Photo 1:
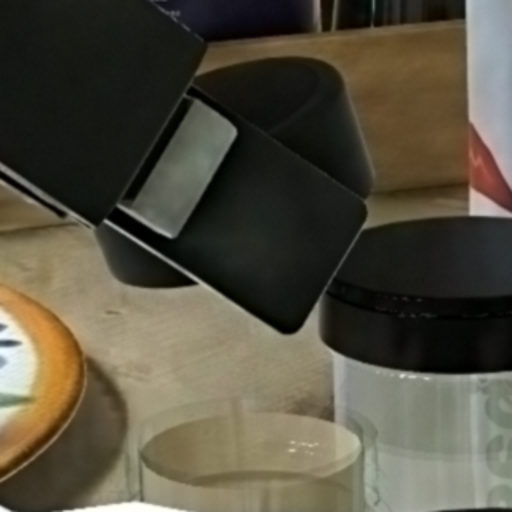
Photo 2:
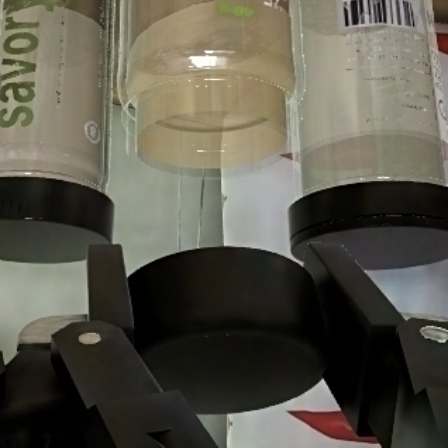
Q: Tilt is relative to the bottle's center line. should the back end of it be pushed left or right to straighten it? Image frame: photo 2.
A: left

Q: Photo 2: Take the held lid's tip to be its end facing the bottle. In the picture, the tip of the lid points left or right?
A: left

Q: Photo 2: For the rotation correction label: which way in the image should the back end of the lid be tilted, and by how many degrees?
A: Left, 5°

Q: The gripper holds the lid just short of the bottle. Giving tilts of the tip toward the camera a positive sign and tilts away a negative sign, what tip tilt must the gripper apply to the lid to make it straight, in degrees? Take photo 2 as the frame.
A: +17°

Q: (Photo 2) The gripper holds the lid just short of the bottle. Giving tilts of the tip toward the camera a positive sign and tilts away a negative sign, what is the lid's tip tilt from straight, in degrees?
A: -17°
